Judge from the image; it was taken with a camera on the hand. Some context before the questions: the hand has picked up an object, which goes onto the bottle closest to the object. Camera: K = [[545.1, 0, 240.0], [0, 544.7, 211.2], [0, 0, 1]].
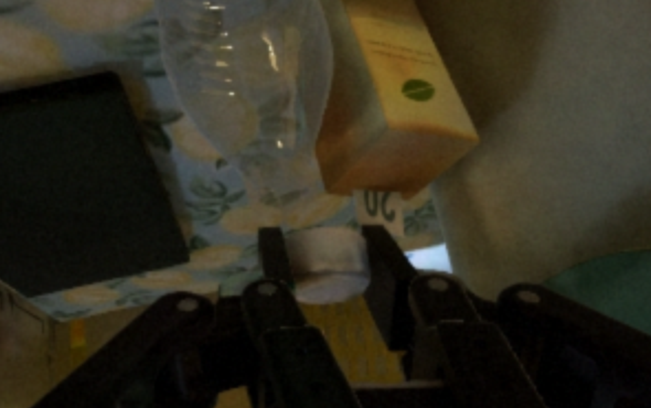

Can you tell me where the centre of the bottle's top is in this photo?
(284, 201)
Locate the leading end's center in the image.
(320, 246)
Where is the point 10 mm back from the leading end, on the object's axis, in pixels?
(324, 276)
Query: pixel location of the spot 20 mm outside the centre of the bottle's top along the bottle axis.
(298, 257)
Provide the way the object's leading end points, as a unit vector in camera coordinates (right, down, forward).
[-0.03, -0.87, 0.50]
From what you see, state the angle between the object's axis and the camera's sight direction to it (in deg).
64
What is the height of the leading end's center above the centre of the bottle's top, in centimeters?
1.8
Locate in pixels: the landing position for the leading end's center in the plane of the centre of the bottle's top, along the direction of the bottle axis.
(306, 195)
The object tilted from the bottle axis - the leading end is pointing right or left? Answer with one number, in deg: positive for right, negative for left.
8
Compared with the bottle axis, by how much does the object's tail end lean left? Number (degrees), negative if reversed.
8
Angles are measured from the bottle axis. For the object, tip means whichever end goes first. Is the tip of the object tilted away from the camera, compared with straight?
Yes
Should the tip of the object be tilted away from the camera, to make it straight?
No
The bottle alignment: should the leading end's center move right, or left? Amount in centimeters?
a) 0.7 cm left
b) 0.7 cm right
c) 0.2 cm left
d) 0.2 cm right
a
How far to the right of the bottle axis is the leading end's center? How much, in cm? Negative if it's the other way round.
0.7
